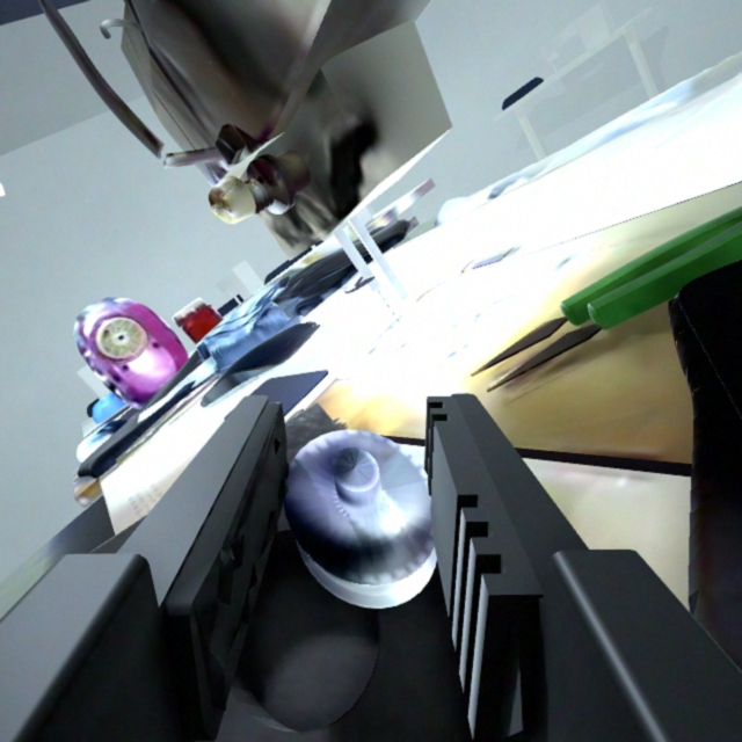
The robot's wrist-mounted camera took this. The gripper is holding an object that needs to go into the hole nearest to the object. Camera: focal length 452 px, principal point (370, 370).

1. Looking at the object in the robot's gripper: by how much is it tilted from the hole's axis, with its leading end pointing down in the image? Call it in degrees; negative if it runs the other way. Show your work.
Leading end at (364, 527)
10 mm back along its center line: (362, 497)
If it were straight, that would be at (351, 500)
The difference has a component of 2.0 px up in the image
At about 6.71 px/mm, that's 2.0 / 6.71 = 0.3 mm
Its tail end leans asin(0.3 / 10) = 2° that way, so its leading end points down in the image
Answer: 2

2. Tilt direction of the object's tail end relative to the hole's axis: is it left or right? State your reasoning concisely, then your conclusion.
Leading end at (364, 527)
10 mm back along its center line: (362, 497)
If it were straight, that would be at (351, 500)
The difference has a component of 10.7 px right
At about 6.99 px/mm, that's 10.7 / 6.99 = 1.5 mm
Its tail end leans asin(1.5 / 10) = 9° that way, so its leading end points left
Answer: right

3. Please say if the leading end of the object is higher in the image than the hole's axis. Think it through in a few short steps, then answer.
Leading end at (364, 527), hole at (293, 617)
Gap along the axis ≈ 6.3 mm
Pushed straight in, it lands at (371, 541)
Its miss has a component of 72.2 px up in the image
Scale that way ≈ 6.55 px/mm
Offset = 72.2 / 6.55 = 11.0 mm
Answer: yes
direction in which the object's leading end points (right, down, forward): [0.02, 0.67, 0.74]
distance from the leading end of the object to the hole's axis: 16.6 mm
